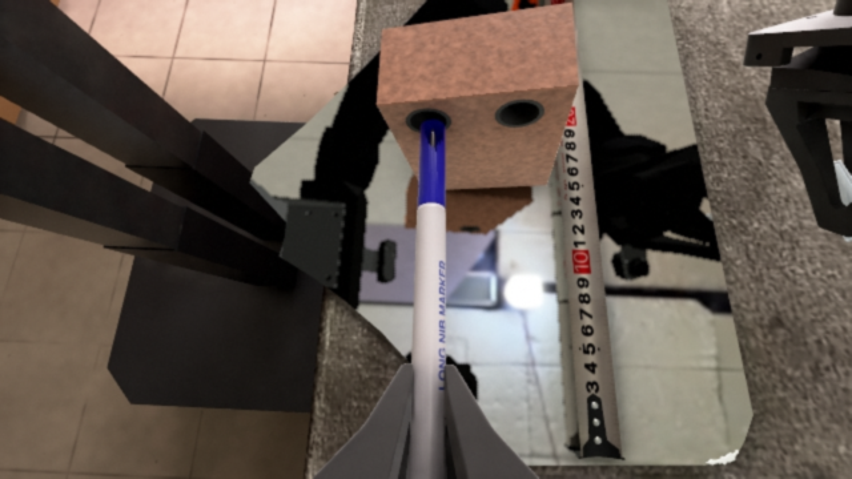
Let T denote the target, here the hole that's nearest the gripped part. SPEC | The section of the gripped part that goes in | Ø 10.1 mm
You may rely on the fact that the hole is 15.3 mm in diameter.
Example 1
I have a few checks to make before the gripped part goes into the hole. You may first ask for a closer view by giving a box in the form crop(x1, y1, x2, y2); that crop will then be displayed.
crop(370, 80, 510, 220)
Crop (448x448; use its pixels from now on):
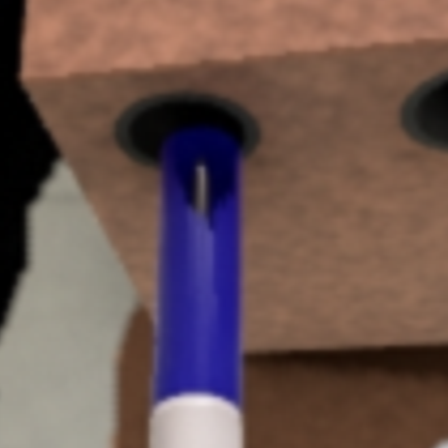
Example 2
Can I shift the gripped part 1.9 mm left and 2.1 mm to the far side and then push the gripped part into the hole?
Not yet. Tilt the gripped part's rear end 11° to the far side, pivoting on its leading end. Then make that move, and slide it straight in.
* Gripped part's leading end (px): (201, 153)
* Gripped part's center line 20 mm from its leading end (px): (198, 282)
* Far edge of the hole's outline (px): (186, 167)
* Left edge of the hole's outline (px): (127, 133)
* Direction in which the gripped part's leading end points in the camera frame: [0.02, -0.91, 0.42]
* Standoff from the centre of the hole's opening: 3.9 mm
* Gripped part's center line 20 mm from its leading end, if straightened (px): (196, 298)
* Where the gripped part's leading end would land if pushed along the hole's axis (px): (201, 126)
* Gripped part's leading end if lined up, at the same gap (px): (185, 162)
